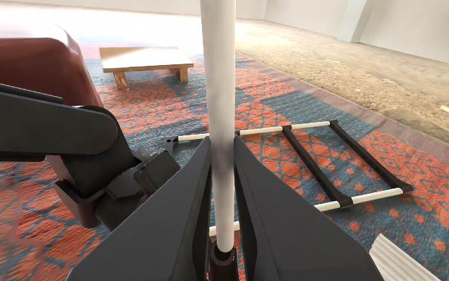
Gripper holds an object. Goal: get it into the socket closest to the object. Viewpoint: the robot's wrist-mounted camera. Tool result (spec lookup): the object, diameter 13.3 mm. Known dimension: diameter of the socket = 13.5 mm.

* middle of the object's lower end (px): (225, 242)
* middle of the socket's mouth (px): (222, 250)
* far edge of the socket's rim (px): (224, 241)
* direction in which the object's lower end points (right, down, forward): [0.00, 0.88, 0.48]
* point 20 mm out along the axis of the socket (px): (225, 237)
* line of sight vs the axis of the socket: 24 degrees
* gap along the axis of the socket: 3.0 mm
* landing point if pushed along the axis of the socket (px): (225, 244)
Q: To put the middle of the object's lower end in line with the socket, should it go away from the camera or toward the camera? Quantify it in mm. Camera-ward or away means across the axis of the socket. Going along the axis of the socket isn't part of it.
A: 4.6 mm toward
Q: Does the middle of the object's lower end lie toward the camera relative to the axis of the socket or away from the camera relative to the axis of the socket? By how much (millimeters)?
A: 4.6 mm away
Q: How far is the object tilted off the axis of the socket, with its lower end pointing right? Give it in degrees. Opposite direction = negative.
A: 6
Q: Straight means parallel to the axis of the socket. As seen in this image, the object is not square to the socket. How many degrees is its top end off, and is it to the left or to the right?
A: 6 degrees, to the left
